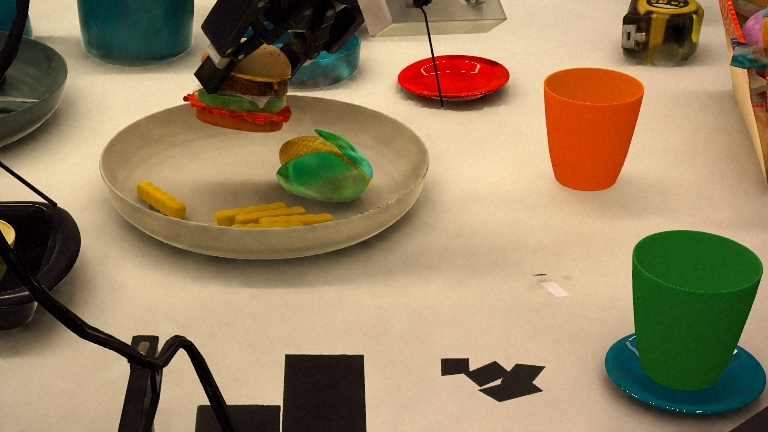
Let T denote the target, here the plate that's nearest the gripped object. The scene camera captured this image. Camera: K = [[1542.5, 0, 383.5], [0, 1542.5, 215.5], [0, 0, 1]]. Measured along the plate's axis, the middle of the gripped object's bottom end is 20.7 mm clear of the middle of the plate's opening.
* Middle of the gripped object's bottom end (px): (238, 123)
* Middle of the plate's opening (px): (266, 155)
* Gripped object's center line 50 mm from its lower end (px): (246, 58)
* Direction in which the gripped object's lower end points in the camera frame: [-0.14, 0.96, 0.23]
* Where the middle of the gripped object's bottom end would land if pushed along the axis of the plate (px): (239, 148)
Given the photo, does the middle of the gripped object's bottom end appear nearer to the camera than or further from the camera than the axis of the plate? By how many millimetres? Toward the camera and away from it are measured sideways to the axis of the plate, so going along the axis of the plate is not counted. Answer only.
Further, 14 mm
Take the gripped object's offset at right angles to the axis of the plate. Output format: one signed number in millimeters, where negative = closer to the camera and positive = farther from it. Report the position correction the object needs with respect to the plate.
-14
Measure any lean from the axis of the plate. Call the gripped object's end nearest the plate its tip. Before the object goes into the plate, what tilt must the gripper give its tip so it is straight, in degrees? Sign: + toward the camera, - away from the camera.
-12°
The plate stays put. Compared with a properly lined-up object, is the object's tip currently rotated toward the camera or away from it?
The tip is rotated 12° toward the camera.
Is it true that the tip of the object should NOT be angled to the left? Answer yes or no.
yes
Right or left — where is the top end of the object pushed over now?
It is pushed over to the right.
